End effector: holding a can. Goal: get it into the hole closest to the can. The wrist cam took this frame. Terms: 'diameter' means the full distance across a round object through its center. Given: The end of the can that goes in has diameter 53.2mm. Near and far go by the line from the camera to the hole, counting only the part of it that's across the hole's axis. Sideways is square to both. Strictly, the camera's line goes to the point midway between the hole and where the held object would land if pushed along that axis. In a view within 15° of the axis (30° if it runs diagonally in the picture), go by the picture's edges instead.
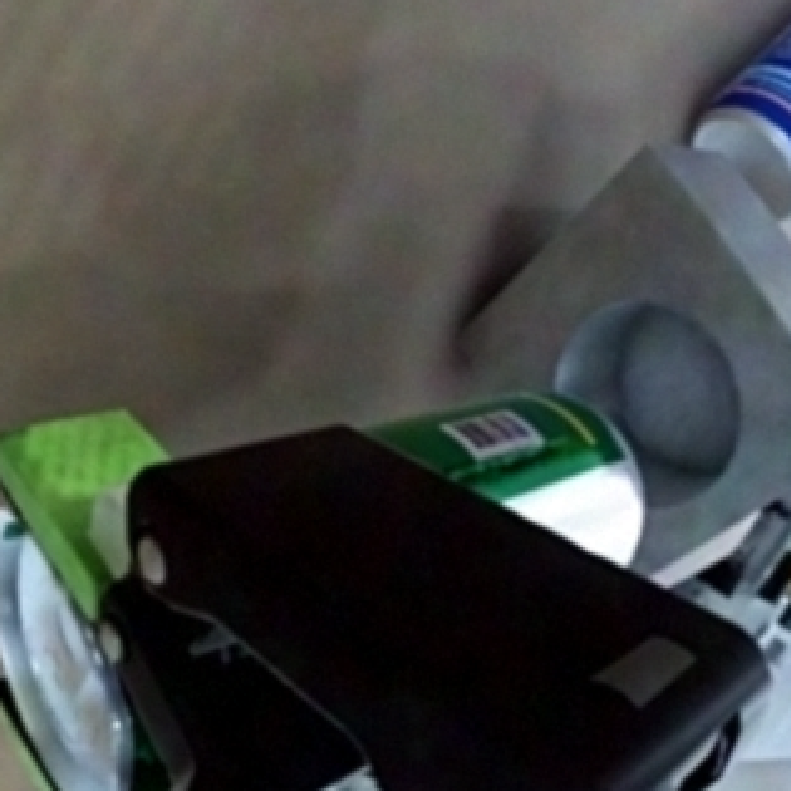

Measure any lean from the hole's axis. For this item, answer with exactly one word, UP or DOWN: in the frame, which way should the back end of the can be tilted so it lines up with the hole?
DOWN
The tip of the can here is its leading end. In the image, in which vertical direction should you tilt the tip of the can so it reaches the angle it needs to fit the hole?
Up
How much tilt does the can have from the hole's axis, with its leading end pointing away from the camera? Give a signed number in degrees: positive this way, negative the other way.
-2
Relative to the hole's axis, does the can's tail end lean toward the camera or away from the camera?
away
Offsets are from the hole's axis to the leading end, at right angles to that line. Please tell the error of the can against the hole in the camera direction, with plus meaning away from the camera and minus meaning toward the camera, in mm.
+12.3 mm
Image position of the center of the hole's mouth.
(643,405)
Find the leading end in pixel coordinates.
(563,491)
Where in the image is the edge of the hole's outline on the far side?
(565,441)
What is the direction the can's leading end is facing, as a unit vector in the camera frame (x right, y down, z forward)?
[0.75, -0.16, 0.64]
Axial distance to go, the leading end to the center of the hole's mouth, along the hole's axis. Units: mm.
31.8 mm
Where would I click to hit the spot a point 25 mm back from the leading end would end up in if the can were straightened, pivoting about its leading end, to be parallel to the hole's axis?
(503,520)
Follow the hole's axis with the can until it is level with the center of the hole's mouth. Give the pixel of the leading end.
(625,461)
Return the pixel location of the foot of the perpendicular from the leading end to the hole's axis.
(581,430)
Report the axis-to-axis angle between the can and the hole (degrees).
4°
